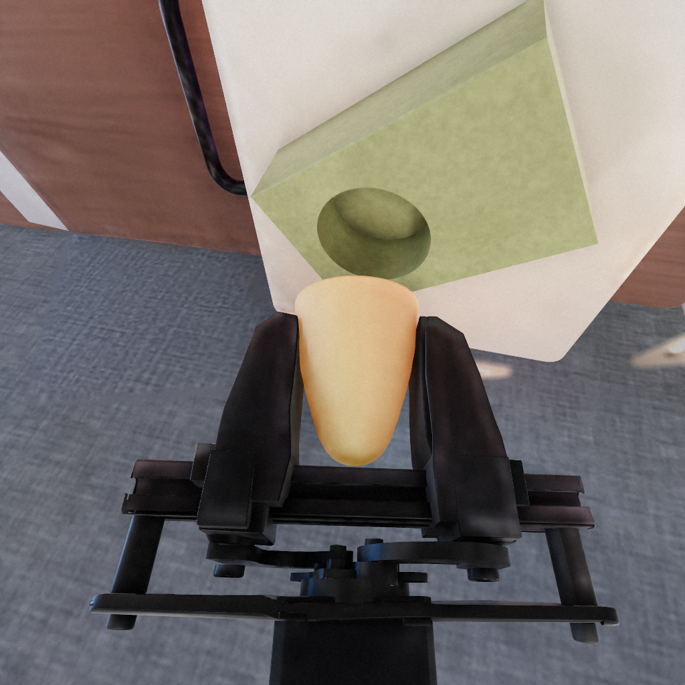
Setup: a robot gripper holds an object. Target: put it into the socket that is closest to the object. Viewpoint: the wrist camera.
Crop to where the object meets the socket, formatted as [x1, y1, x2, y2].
[210, 110, 600, 500]
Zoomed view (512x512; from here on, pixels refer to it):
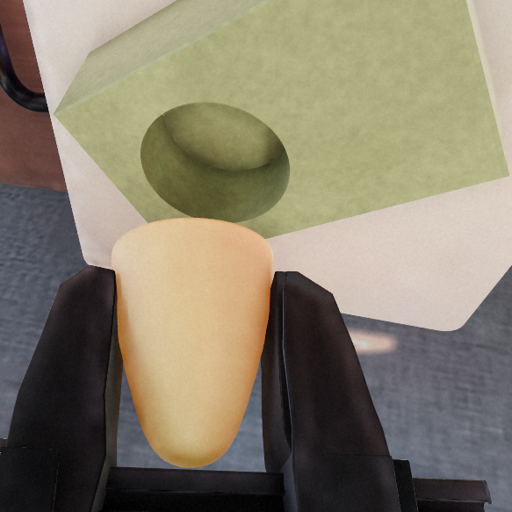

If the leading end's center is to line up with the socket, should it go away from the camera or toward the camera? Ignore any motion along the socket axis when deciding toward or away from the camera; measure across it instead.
toward

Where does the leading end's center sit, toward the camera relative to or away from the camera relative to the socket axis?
away

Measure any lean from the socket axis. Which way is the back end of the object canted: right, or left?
It's canted right.

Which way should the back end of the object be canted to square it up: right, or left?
It should be canted left.

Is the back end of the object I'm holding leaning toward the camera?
No.

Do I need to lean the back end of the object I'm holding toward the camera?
Yes.

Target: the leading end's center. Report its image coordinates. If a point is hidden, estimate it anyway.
[191, 255]

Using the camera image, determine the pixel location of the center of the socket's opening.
[213, 169]

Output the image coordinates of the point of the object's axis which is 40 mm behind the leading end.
[189, 444]

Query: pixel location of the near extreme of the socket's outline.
[231, 105]

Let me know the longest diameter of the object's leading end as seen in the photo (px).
160 px

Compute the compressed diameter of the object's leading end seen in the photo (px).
72 px

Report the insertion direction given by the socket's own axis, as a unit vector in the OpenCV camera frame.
[0.23, -0.80, 0.55]

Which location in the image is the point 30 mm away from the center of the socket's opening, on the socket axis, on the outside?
[184, 266]

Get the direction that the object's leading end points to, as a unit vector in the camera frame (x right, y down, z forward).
[0.02, -0.93, 0.36]

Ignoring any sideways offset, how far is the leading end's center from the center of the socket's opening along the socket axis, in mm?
24 mm

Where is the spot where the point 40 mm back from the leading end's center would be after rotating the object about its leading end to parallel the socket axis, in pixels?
[143, 425]

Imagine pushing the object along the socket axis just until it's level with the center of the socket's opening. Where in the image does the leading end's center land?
[212, 182]

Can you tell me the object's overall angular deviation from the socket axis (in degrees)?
18°
